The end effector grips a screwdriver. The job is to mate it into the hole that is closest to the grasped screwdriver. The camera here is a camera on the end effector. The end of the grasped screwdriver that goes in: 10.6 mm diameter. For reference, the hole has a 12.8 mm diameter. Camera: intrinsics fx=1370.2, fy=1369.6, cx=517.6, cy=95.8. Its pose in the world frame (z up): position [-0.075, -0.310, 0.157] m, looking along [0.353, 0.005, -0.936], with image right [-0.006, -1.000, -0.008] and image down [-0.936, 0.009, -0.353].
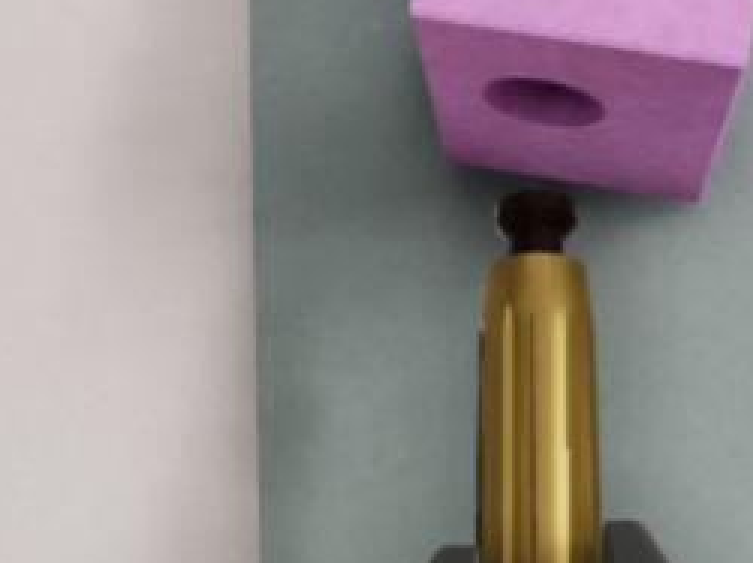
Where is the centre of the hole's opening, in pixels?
(543, 103)
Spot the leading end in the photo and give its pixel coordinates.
(536, 206)
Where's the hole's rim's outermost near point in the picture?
(547, 81)
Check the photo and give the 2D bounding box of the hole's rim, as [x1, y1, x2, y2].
[481, 78, 606, 127]
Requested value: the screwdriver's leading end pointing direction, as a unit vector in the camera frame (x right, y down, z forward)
[0.00, -0.85, 0.52]
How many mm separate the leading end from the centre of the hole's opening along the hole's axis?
12 mm
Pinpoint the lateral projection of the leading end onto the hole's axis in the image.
(522, 217)
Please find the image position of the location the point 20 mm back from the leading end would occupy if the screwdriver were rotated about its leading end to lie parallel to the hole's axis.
(496, 417)
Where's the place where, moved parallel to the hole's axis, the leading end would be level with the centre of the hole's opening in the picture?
(557, 89)
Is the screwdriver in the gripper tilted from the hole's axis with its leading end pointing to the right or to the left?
left
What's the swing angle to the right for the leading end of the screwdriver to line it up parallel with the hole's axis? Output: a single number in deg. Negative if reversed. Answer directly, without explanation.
10
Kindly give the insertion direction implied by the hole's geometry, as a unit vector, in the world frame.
[0.98, -0.19, 0.00]
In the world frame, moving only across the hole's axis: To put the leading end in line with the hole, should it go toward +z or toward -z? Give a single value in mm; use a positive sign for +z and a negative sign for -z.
-5
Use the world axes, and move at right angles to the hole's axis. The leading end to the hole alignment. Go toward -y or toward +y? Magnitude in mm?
1 mm +y
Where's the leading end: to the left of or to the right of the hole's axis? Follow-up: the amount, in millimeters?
1 mm right
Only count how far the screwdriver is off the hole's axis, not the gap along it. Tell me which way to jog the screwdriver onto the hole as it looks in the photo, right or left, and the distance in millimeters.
Left, 1 millimeter
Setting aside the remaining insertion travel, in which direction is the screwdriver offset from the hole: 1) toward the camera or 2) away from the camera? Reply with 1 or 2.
1
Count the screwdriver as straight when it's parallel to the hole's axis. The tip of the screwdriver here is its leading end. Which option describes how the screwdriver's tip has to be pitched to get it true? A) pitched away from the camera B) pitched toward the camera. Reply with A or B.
B
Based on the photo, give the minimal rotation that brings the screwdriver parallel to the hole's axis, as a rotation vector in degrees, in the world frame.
[-2, -11, -11]
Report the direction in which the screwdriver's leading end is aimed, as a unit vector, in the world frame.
[0.98, 0.00, -0.19]
